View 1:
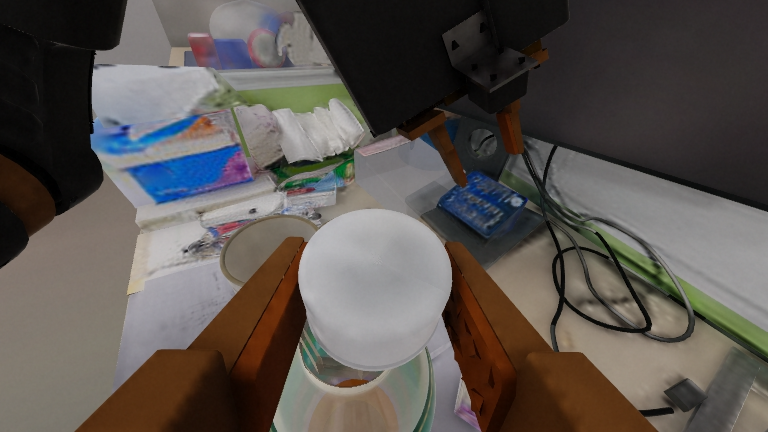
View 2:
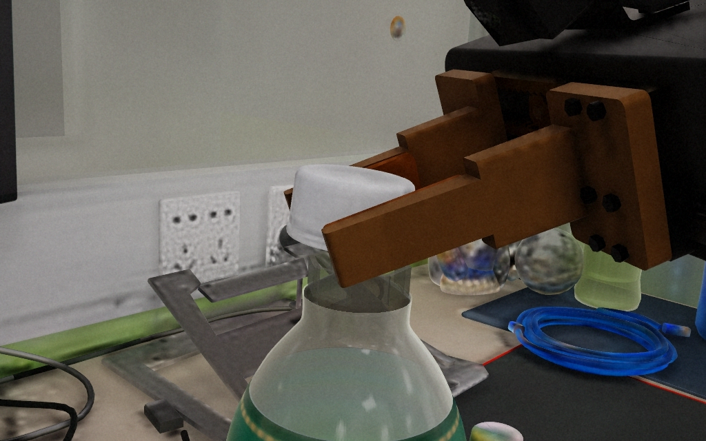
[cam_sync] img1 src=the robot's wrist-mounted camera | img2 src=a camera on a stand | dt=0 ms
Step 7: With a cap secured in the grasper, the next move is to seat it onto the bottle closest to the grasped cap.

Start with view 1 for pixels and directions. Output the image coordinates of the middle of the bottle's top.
[349, 312]
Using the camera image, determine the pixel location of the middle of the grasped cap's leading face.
[374, 297]
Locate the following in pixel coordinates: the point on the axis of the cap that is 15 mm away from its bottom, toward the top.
[376, 262]
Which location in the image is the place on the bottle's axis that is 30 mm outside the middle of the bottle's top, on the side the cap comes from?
[346, 221]
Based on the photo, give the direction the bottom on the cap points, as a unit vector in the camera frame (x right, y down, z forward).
[-0.06, 0.69, 0.72]
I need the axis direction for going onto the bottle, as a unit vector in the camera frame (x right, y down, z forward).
[-0.07, 0.74, 0.67]
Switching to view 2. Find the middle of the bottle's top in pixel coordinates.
[359, 261]
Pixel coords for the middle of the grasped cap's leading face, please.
[347, 238]
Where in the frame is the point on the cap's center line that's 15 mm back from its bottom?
[355, 179]
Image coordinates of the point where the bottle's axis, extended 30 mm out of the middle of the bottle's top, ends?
[367, 137]
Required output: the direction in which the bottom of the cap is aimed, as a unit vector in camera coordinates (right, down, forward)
[-0.13, 0.97, 0.22]
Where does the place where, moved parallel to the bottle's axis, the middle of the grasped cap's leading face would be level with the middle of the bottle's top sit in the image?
[346, 254]
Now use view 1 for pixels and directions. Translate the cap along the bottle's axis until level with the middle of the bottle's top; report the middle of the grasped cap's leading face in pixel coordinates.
[373, 306]
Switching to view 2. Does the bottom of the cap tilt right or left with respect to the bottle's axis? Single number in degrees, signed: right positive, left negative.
-4
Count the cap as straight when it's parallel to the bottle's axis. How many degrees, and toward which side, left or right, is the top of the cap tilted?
4 degrees, right
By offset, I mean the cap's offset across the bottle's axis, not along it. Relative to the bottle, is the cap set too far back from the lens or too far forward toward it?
Too far back from the lens, 4.9 mm.
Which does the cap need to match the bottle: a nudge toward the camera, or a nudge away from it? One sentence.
It needs a nudge toward the camera.
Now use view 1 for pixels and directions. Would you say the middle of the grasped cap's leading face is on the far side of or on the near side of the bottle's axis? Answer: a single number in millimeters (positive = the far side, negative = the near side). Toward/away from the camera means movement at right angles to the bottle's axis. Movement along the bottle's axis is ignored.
1.4
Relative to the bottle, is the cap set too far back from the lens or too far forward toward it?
Too far back from the lens, 1.4 mm.
